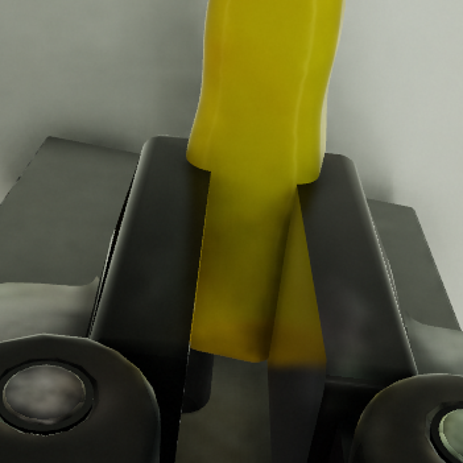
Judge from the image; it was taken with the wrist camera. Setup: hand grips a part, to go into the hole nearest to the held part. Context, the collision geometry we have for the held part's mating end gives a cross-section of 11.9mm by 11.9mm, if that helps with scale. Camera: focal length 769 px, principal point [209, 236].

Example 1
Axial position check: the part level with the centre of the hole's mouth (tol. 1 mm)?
No

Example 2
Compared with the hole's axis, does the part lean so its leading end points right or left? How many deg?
Right, 4°

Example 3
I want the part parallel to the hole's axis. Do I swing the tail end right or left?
Right
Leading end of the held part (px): [230, 335]

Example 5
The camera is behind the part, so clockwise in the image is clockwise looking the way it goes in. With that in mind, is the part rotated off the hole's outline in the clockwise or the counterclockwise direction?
It's rotated off in the clockwise direction.

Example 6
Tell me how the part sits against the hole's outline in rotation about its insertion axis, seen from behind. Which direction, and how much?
Clockwise, 9 degrees
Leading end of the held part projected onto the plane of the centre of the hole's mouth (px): [222, 370]

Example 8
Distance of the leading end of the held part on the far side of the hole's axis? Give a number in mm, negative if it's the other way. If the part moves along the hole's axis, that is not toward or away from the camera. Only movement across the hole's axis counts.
1

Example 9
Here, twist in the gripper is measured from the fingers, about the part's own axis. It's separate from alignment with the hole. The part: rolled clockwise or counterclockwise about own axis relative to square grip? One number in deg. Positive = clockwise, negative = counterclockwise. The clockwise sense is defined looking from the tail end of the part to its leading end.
10
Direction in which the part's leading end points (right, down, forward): [-0.11, 0.88, 0.47]
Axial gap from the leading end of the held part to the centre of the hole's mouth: 5 mm
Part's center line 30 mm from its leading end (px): [268, 77]
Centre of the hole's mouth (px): [144, 359]

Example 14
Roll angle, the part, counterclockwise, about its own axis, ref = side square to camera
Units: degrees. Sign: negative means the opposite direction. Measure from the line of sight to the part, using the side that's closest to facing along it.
-6
